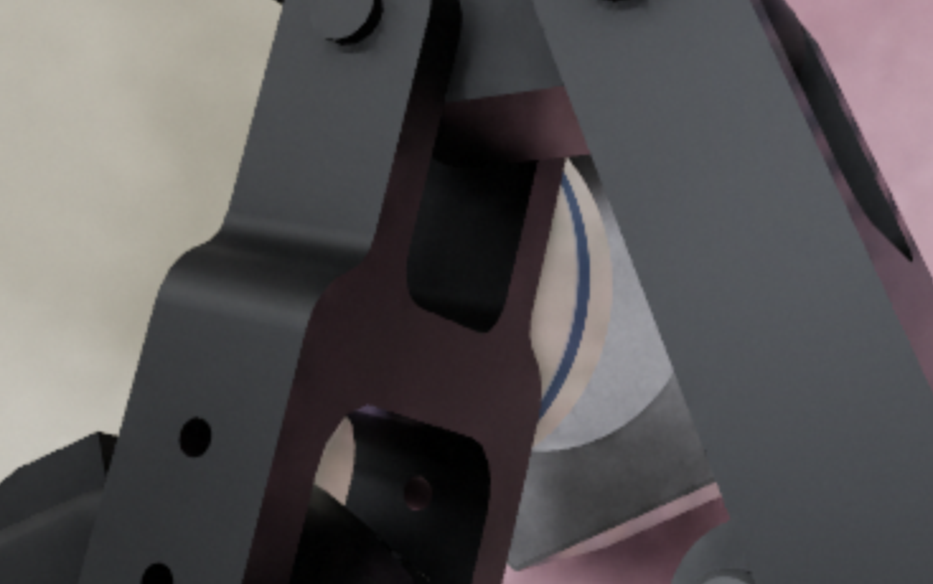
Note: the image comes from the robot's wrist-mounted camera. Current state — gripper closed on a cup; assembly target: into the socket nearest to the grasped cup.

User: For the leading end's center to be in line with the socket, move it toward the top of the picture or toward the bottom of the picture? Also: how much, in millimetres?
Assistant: Up, 2.7 mm
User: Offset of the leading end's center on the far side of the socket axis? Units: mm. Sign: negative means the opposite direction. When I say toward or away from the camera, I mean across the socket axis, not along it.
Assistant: -13.1
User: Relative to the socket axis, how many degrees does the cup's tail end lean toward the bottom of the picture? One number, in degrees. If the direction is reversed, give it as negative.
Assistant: -2
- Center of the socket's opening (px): (529, 279)
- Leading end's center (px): (429, 285)
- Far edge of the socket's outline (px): (380, 262)
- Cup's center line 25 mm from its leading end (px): (340, 268)
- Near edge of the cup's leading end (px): (612, 307)
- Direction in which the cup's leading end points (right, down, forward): [0.53, 0.18, 0.83]
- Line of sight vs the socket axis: 22 deg
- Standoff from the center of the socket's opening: 67.4 mm
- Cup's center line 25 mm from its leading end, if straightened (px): (341, 277)
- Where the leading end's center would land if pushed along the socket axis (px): (600, 302)
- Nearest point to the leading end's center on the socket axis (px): (347, 256)
